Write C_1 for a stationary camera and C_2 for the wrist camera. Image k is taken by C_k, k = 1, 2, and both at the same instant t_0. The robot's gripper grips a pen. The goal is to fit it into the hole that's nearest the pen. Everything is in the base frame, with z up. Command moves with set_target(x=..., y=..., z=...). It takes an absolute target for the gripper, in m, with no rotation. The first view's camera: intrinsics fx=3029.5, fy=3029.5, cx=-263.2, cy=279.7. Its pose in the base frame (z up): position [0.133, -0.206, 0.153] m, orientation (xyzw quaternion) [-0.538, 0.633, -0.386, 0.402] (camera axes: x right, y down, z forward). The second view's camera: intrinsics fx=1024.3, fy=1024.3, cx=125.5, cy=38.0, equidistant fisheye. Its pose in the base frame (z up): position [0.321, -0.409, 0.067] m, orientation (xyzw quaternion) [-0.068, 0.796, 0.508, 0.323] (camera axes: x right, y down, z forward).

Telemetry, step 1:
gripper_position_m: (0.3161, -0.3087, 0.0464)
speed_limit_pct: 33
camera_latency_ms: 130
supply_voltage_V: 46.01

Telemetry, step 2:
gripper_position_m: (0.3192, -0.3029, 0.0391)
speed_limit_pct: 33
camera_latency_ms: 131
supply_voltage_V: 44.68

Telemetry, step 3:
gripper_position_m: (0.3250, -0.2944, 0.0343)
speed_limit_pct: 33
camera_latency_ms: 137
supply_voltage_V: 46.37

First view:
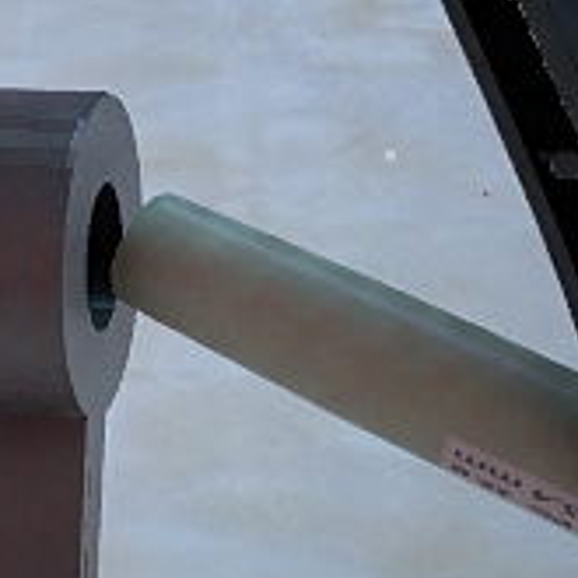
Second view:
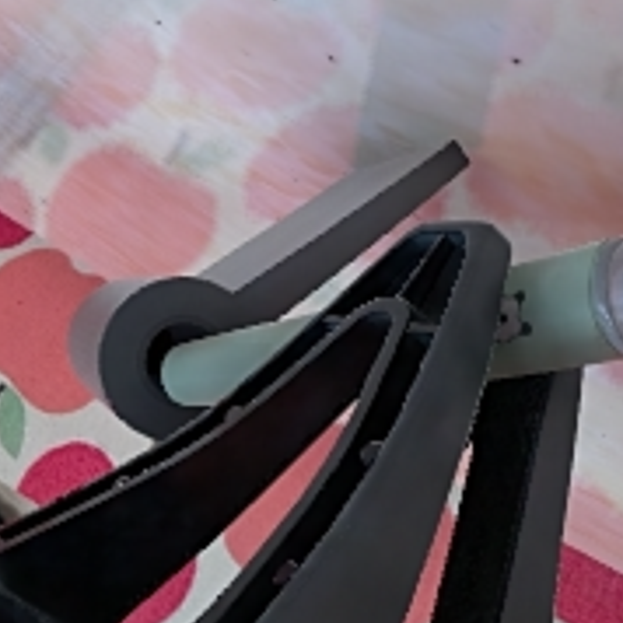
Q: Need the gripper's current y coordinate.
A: -0.2944
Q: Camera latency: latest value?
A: 137 ms
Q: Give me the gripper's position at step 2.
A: (0.3192, -0.3029, 0.0391)
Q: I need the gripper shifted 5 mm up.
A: set_target(x=0.3250, y=-0.2944, z=0.0393)
